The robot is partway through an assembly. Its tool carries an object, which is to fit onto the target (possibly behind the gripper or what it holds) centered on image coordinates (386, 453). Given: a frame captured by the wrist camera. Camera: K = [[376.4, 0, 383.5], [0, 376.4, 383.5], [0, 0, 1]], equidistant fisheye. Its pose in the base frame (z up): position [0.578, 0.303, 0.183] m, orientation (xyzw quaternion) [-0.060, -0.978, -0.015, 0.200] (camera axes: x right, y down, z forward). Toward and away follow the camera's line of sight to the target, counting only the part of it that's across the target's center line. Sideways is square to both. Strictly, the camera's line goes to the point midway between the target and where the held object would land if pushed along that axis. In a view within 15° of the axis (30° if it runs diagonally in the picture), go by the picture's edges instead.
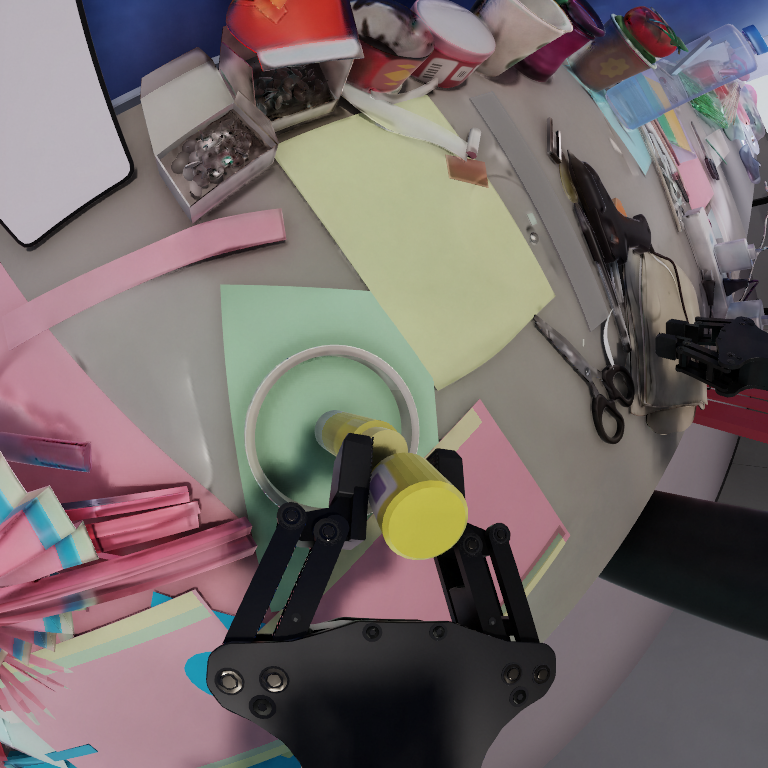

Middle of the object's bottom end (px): (402, 487)
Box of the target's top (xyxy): [364, 429, 408, 476]
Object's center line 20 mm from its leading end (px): (423, 517)
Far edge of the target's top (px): (405, 462)
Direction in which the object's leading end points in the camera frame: [-0.20, -0.10, 0.97]

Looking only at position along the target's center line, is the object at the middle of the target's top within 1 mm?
No
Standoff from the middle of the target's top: 22.2 mm
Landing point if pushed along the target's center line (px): (373, 470)
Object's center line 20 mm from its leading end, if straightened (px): (438, 507)

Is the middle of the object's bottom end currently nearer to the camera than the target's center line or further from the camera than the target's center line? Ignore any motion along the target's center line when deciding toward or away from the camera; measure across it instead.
Nearer

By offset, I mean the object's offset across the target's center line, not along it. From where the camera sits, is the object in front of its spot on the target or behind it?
in front

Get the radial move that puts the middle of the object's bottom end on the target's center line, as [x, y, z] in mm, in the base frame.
[-5.4, -5.0, 0.0]

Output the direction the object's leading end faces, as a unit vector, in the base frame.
[-0.21, -0.07, -0.97]

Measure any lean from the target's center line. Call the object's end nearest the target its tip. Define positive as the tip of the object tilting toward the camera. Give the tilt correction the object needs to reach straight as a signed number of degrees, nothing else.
7.5

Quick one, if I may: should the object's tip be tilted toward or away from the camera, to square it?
Toward

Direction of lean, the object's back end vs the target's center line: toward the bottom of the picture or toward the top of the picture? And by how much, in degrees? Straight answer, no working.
Down, 10.5°

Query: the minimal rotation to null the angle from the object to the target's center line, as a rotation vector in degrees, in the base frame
[4, -12, 0]

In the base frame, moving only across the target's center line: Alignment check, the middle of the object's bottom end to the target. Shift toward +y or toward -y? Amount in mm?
-y, 5.0 mm
